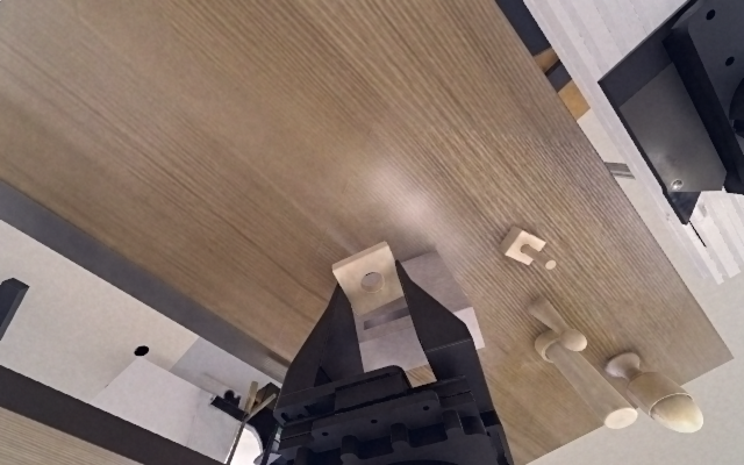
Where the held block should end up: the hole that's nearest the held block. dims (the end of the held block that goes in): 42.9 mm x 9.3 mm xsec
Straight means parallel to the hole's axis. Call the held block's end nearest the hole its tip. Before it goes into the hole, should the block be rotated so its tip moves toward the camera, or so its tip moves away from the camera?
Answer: It should be rotated so its tip moves toward the camera.
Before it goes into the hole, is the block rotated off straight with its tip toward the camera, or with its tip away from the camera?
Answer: It's rotated with its tip away from the camera.
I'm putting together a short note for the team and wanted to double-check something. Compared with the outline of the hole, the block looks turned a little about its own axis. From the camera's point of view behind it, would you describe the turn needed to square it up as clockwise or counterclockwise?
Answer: Clockwise
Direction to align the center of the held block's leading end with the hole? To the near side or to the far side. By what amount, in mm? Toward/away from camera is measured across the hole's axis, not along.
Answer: 2.1 mm to the near side
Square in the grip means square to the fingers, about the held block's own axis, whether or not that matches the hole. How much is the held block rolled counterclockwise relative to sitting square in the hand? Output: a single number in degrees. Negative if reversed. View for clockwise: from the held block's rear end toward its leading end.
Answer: +11
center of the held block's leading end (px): (382, 301)
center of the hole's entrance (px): (388, 317)
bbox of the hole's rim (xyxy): [363, 304, 416, 330]
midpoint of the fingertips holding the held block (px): (371, 275)
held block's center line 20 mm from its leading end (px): (373, 282)
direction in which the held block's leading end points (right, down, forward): [0.36, 0.84, 0.40]
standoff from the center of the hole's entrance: 14.2 mm
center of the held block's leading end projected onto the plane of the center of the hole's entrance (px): (388, 315)
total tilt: 4°
